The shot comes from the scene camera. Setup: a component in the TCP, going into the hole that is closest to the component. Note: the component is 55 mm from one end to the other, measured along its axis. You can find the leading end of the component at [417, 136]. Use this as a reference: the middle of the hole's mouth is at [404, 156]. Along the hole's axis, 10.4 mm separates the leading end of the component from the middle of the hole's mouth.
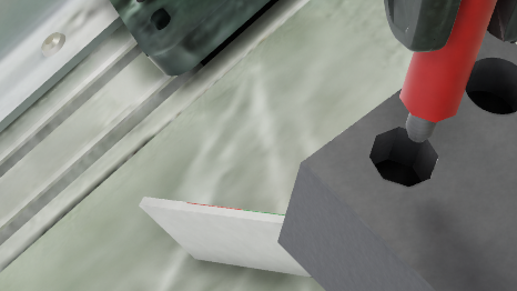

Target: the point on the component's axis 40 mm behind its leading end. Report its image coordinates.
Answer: [458, 12]
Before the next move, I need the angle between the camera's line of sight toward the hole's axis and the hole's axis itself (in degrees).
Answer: 34°
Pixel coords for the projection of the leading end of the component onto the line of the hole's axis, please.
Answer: [413, 130]
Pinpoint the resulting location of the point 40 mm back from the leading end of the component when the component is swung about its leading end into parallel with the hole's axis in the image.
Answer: [459, 24]
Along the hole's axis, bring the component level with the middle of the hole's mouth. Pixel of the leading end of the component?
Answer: [407, 162]
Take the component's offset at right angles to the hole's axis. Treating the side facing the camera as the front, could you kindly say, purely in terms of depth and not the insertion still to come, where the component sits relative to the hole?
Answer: In front of it
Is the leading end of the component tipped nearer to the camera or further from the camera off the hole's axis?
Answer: Nearer
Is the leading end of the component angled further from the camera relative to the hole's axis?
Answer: No
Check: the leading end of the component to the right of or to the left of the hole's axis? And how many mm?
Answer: Right, 1 mm
